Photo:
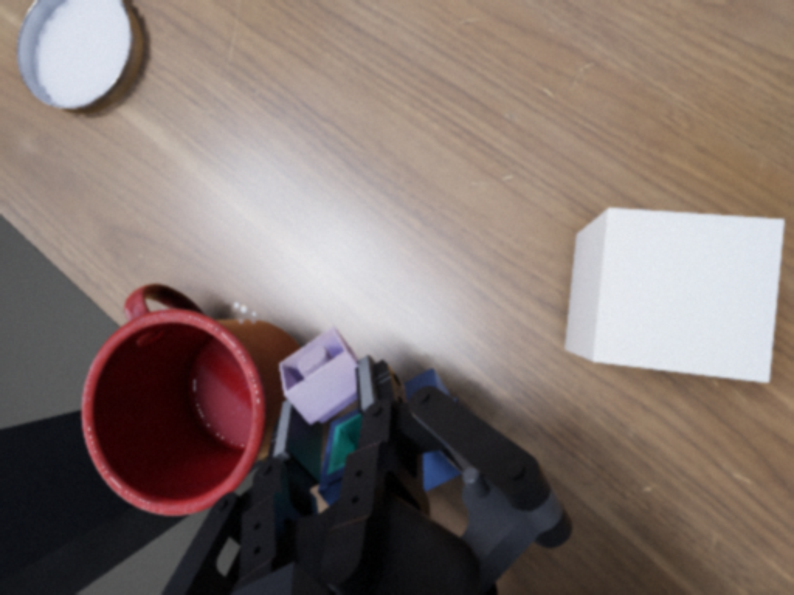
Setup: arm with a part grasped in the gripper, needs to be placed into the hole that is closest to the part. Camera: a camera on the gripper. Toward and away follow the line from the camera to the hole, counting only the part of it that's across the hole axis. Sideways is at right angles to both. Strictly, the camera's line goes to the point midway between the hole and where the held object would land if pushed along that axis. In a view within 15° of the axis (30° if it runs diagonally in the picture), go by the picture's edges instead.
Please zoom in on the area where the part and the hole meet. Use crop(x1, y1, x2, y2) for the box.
crop(290, 280, 500, 490)
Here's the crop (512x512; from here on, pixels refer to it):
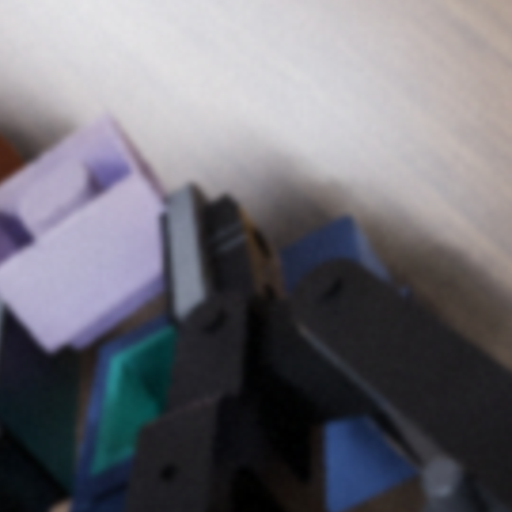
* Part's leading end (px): (122, 277)
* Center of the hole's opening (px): (184, 368)
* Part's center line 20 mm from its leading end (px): (63, 203)
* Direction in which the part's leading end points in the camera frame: [0.50, 0.77, 0.40]
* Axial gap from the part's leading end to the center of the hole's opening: 23.3 mm
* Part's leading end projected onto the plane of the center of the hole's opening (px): (185, 367)

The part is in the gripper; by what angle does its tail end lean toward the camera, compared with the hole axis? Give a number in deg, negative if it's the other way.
7

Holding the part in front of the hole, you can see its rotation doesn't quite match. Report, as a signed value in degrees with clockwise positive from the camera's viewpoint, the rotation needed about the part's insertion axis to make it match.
+14 degrees

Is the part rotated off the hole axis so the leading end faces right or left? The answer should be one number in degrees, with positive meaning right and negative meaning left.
3

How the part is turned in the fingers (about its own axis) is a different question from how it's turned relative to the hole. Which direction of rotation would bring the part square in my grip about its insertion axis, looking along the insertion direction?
Clockwise
